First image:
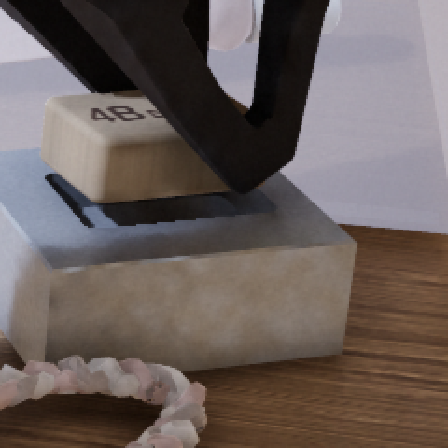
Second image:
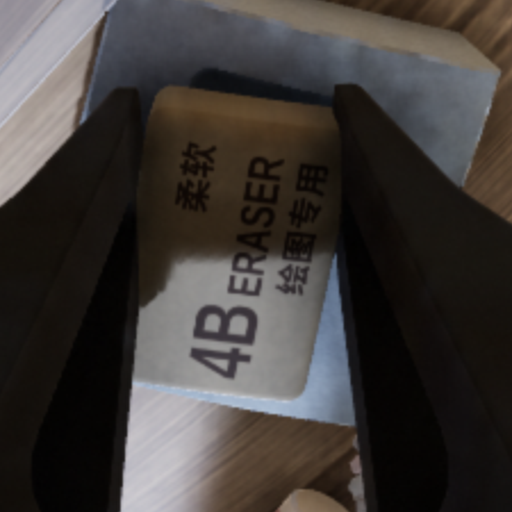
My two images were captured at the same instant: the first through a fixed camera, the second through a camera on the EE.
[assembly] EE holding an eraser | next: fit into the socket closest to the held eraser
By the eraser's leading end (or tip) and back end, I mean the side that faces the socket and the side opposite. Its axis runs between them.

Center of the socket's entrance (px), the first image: [159, 192]
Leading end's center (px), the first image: [151, 174]
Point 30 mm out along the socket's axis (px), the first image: [173, 49]
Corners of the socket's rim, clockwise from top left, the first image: [41, 174], [226, 157], [281, 211], [88, 229]
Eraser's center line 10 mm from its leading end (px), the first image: [157, 127]
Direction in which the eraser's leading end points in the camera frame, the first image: [-0.07, 0.93, 0.36]
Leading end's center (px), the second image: [230, 227]
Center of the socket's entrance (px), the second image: [250, 218]
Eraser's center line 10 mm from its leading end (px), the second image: [229, 257]
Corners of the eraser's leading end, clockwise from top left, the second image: [158, 80], [345, 106], [296, 356], [122, 333]
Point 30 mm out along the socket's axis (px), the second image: [259, 330]
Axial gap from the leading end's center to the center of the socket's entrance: 2.7 mm
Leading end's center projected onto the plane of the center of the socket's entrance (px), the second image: [230, 219]
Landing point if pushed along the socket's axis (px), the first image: [150, 187]
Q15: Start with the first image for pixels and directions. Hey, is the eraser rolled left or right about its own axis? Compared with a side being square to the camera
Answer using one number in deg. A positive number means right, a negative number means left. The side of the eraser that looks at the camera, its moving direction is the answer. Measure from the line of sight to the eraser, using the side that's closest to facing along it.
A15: +32
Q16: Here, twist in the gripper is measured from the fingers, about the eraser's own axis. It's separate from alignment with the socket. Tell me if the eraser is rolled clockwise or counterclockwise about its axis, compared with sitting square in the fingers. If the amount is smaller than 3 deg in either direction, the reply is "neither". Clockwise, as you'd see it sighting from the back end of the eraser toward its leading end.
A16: Clockwise
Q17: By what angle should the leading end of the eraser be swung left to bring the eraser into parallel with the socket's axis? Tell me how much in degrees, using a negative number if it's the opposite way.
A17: -2
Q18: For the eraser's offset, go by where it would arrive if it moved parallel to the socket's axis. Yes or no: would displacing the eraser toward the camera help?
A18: Yes
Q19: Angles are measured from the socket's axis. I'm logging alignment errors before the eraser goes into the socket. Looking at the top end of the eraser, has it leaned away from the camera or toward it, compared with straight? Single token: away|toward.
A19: away
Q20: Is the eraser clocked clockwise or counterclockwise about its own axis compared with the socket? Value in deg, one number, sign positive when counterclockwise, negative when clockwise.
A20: +6
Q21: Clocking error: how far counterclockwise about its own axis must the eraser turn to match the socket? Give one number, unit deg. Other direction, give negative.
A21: -6
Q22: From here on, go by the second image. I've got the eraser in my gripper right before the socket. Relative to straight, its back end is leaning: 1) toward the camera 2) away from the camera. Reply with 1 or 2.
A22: 1
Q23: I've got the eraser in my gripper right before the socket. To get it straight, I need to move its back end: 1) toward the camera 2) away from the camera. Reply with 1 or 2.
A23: 2
